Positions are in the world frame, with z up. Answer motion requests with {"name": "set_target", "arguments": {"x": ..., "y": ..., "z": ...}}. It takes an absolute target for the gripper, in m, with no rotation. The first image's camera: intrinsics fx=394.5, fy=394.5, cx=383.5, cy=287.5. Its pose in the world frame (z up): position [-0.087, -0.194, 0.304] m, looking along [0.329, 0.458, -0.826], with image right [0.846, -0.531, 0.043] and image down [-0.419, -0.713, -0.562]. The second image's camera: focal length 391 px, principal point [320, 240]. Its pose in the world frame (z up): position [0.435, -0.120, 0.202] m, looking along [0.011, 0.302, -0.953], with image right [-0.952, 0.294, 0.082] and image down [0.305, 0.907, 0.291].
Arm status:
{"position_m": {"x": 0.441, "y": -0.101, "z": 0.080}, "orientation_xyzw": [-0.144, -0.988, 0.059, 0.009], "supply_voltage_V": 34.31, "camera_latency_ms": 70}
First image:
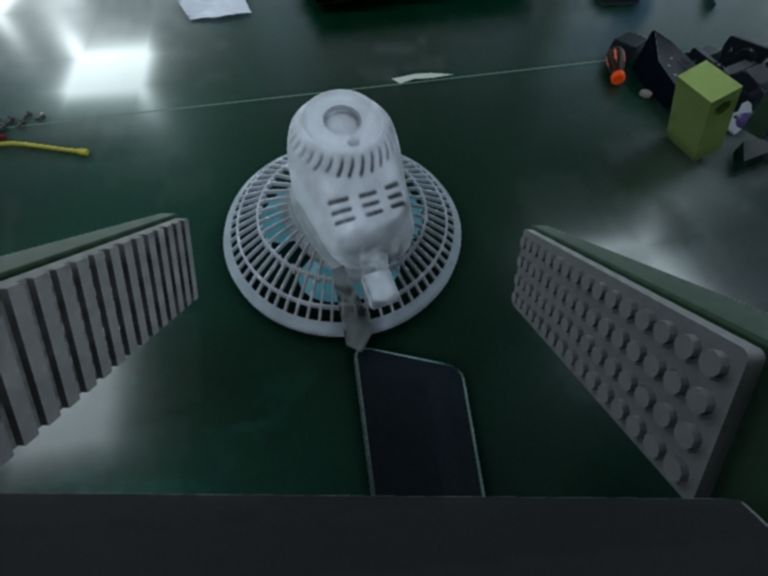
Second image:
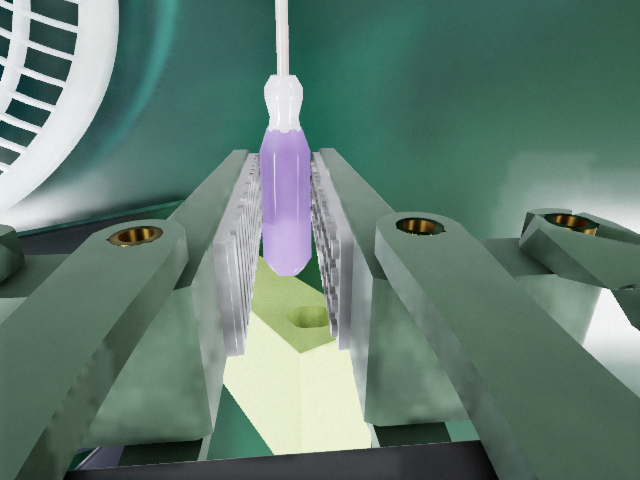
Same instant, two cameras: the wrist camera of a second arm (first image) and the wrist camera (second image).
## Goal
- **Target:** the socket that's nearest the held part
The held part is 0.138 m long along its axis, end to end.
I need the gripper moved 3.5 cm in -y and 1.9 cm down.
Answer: {"name": "set_target", "arguments": {"x": 0.441, "y": -0.136, "z": 0.061}}
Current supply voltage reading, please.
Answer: 34.31 V
